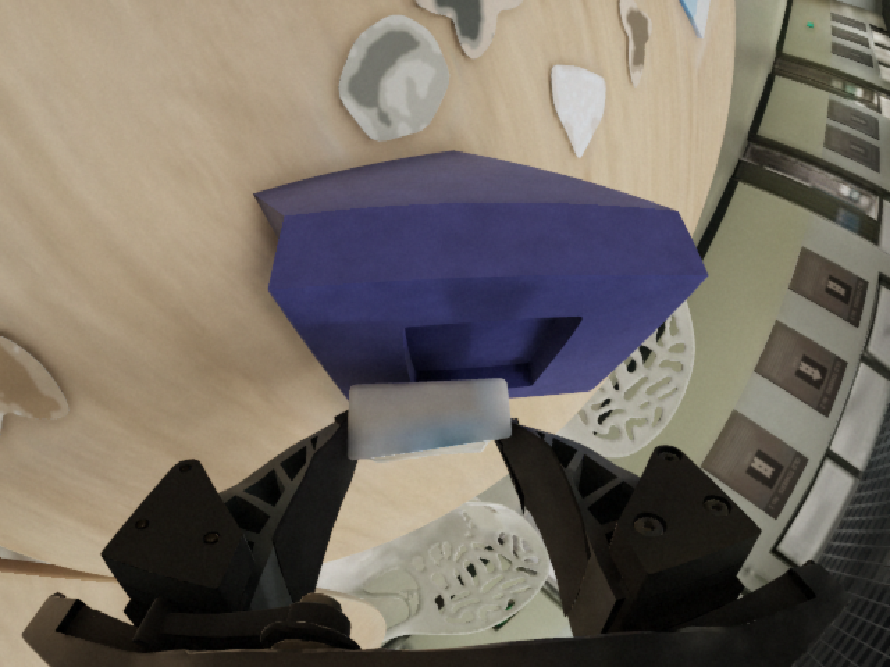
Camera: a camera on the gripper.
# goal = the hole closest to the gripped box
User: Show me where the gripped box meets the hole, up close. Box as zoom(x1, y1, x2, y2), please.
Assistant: zoom(200, 160, 660, 620)
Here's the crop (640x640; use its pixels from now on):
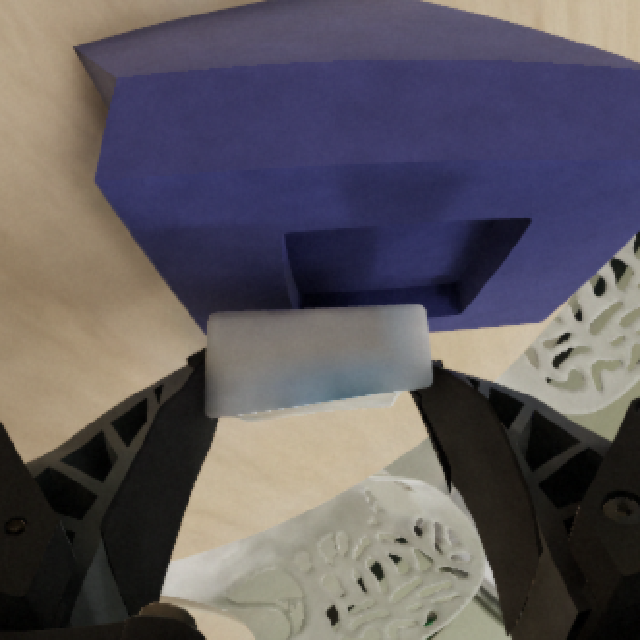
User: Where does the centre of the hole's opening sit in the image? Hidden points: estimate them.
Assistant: [393, 283]
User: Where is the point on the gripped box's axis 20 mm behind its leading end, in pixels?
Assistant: [320, 406]
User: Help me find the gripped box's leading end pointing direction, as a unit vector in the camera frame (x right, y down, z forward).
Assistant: [-0.04, -0.92, 0.38]
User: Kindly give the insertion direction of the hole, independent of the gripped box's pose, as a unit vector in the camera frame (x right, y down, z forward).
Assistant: [-0.06, -0.90, 0.44]
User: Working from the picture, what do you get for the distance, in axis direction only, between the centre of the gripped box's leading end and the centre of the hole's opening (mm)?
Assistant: 7.4 mm
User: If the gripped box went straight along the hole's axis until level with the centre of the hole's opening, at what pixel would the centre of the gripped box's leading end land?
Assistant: [316, 310]
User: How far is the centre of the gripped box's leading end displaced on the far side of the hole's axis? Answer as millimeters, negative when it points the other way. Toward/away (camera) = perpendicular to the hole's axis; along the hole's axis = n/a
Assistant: 16.8
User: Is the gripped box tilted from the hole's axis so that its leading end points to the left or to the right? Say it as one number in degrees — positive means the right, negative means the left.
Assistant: 1
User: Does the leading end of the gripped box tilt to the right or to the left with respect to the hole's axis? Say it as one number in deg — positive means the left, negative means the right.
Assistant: -1
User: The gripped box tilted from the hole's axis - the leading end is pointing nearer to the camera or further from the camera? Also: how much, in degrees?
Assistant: Nearer, 4°
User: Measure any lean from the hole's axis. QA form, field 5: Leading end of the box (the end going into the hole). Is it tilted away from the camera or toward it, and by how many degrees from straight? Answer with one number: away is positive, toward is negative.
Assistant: -4°
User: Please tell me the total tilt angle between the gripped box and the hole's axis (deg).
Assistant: 4°
